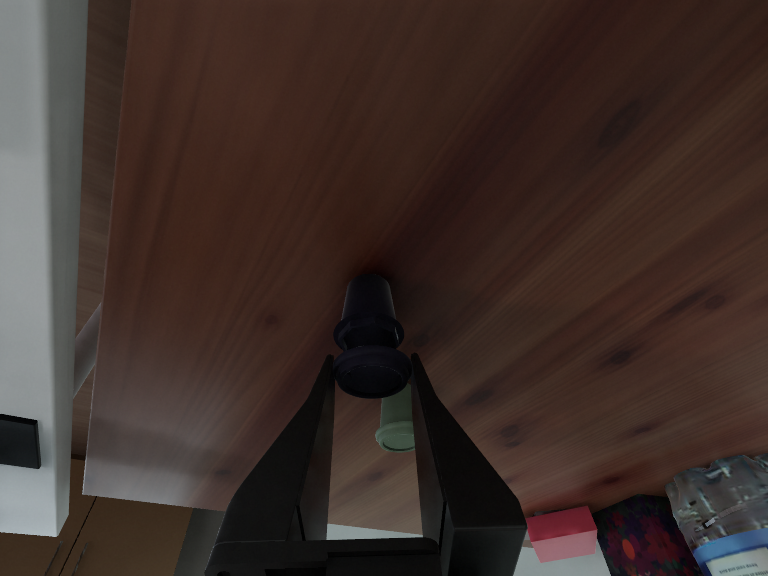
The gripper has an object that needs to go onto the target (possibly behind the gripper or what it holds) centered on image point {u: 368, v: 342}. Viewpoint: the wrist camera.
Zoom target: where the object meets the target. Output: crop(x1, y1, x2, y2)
crop(320, 280, 450, 410)
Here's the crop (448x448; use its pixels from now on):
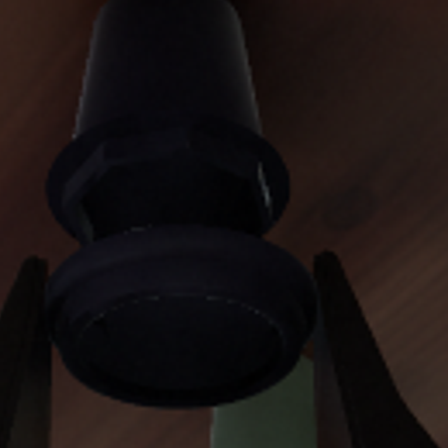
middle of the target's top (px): [167, 216]
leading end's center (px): [181, 303]
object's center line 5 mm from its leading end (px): [181, 337]
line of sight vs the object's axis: 58°
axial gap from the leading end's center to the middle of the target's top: 18.3 mm
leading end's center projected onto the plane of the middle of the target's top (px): [179, 194]
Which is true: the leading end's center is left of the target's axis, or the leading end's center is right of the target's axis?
right
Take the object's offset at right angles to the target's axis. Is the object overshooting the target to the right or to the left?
right
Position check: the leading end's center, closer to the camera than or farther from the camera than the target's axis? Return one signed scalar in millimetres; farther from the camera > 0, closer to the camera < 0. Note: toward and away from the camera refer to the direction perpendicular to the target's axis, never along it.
-5.1
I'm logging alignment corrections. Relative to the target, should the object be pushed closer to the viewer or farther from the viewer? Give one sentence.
It should be pushed farther from the viewer.
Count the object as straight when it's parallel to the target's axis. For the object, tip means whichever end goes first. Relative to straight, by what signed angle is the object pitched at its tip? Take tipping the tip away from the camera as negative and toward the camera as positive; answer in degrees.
+3°
